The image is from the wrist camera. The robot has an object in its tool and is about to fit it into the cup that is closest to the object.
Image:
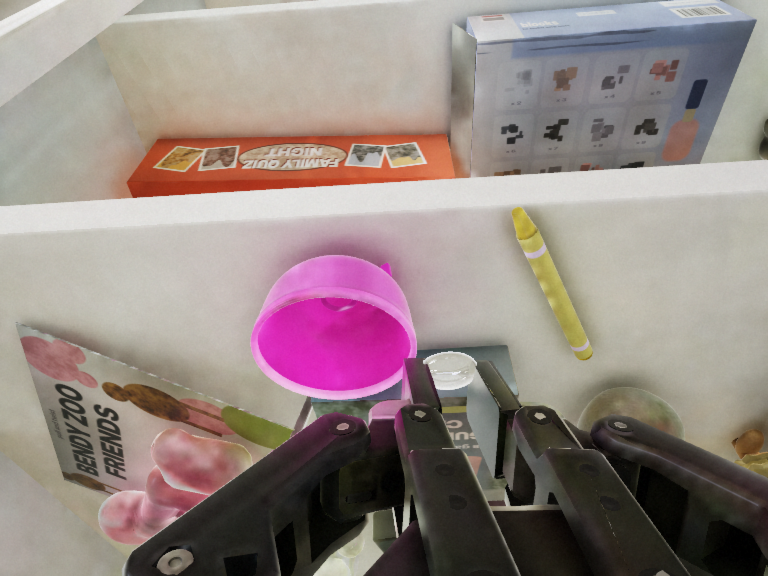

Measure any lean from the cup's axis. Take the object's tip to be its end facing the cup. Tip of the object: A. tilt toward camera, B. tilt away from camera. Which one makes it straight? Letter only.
B
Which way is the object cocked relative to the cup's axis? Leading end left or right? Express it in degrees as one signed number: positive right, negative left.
-1
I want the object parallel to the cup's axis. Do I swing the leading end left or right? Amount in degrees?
Right, 1°
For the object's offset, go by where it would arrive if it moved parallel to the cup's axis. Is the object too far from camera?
No
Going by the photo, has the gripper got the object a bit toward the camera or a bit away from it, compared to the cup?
A bit toward the camera, 4.4 mm.
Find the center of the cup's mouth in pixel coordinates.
[334, 352]
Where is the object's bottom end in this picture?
[447, 362]
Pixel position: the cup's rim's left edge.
[257, 352]
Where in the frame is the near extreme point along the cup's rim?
[327, 296]
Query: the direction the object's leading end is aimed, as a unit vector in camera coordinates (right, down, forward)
[-0.02, -0.81, 0.59]
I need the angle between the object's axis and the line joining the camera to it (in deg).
63°
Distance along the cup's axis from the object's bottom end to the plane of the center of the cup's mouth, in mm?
8.3 mm
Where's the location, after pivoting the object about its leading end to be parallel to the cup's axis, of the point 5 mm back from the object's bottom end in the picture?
[448, 374]
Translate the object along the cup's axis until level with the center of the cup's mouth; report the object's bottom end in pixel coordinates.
[445, 343]
